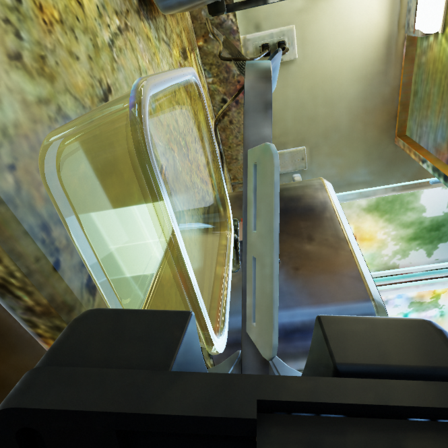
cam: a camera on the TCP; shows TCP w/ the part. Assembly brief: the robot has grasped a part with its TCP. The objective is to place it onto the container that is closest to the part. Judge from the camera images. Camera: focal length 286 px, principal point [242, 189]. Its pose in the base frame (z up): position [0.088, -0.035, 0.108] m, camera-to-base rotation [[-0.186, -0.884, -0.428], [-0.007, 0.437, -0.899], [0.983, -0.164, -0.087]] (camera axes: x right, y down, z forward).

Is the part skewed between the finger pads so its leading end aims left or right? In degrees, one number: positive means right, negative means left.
-90

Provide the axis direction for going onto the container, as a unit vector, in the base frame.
[0.00, 0.00, -1.00]

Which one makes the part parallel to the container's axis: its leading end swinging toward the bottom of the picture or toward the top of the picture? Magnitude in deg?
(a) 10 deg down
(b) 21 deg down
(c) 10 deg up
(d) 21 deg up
a

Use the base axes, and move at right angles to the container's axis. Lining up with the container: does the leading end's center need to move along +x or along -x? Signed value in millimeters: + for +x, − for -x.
+25

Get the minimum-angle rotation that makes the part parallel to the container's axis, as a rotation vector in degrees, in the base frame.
[2, 10, 0]

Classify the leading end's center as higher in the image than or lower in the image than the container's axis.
lower

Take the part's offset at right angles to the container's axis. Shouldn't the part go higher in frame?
Yes

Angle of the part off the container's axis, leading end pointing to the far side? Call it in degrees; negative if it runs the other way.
-3

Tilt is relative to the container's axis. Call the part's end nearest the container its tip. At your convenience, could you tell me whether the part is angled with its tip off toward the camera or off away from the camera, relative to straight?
Toward

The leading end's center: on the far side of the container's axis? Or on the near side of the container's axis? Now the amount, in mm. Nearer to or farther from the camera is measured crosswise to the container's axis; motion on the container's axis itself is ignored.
Can't tell exactly from this view: probably between 1 mm to the far side and 15 mm to the far side. A closer look or another angle would help.

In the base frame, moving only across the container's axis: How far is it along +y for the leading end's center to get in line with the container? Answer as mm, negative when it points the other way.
-6

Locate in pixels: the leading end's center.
[248, 219]

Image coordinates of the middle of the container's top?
[208, 190]

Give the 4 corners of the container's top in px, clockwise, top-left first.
[122, 84], [197, 63], [234, 222], [225, 377]

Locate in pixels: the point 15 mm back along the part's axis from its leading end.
[269, 219]

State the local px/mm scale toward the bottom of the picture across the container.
1.4

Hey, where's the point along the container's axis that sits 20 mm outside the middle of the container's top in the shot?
[236, 185]

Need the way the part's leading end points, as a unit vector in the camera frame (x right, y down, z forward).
[-1.00, -0.01, 0.05]

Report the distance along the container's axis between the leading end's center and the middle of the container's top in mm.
24 mm

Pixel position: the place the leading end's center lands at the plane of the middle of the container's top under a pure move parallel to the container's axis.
[215, 224]
